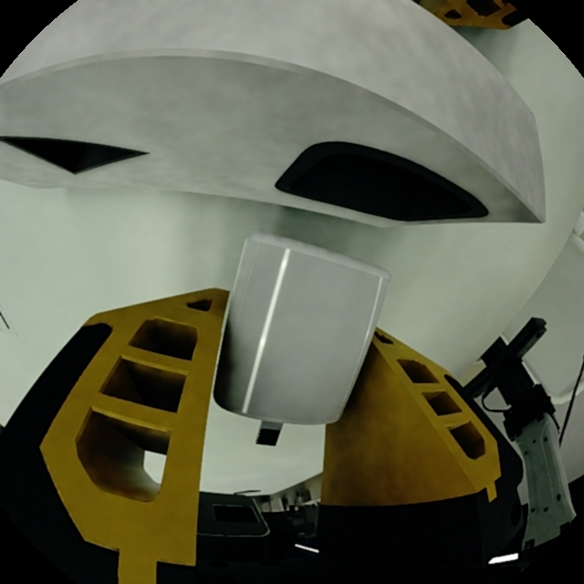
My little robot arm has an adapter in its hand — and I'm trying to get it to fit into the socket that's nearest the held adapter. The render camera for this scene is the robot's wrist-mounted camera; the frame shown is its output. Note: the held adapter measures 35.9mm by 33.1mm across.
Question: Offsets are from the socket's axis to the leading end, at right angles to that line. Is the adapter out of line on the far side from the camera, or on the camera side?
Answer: On the far side from the camera, 4 mm.
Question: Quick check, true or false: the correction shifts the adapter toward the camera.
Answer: True
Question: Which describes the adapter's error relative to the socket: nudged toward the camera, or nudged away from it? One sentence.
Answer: It's nudged away from the camera.
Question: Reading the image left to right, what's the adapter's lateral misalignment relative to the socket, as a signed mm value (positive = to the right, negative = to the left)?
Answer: -14 mm
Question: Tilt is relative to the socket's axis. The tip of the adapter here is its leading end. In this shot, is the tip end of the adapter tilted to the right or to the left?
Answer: It's tilted to the right.
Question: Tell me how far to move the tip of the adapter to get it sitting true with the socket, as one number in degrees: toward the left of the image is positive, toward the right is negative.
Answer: 7°
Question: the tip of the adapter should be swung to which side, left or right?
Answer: left
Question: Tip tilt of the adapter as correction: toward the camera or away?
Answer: As correction, the tip should be tilted 2° toward the camera.
